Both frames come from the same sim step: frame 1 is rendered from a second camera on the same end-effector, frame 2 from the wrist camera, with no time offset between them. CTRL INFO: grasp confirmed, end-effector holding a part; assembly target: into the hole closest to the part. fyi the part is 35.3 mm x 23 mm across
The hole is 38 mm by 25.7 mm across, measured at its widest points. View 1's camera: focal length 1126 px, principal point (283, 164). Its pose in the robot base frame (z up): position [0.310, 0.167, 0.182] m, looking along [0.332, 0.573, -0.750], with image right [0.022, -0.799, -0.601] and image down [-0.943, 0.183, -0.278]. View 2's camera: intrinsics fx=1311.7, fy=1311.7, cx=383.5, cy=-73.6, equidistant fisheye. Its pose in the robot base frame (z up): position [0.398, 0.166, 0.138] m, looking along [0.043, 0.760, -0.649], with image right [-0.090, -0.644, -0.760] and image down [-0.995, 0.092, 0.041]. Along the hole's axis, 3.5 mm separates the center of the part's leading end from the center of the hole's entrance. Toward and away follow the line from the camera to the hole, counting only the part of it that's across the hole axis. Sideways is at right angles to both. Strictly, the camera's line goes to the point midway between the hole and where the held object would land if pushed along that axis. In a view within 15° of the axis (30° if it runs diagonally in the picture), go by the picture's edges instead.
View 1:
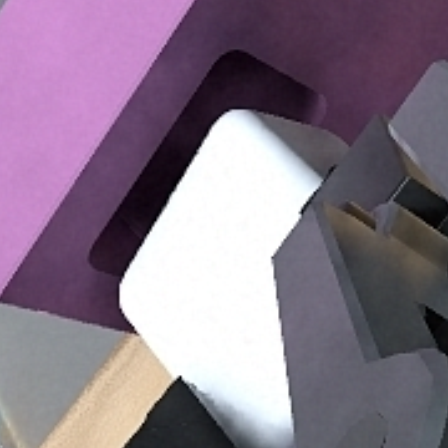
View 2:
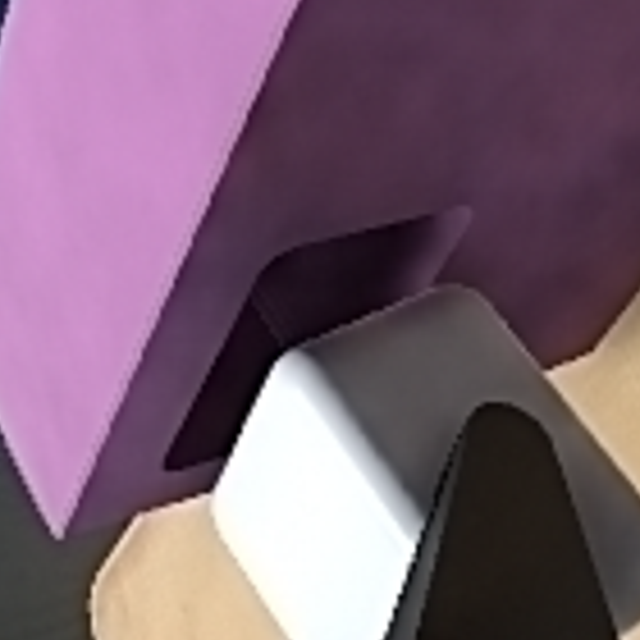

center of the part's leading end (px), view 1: (215, 205)
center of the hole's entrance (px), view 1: (212, 180)
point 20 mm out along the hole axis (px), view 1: (290, 257)
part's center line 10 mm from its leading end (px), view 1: (254, 247)
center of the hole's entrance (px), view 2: (312, 348)
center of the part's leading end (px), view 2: (321, 388)
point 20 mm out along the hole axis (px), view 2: (421, 507)
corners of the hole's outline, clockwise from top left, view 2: (268, 252), (483, 200), (344, 417), (154, 478)
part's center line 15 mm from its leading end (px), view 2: (405, 507)
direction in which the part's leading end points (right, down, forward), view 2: [-0.56, -0.64, 0.53]
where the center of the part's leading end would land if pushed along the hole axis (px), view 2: (303, 362)
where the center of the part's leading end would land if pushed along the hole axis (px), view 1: (202, 193)
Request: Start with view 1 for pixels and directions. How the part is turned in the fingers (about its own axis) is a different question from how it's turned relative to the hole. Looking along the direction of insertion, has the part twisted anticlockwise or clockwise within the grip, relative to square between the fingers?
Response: anticlockwise
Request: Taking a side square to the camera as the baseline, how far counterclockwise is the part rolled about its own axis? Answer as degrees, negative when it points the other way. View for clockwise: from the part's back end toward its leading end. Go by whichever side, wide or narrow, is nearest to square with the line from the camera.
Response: 25
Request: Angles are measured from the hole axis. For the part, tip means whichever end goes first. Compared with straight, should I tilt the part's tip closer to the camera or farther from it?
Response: Farther from the camera.
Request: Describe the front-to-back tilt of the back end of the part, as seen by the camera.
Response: Leaning away from the camera
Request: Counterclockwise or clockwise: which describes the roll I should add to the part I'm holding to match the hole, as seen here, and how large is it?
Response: Clockwise, 8°.
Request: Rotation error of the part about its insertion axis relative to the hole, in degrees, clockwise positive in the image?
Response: -8
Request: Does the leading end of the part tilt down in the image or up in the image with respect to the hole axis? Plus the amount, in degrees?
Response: up, 1 deg
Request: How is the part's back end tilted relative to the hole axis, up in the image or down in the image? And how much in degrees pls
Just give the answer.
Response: down, 1 deg
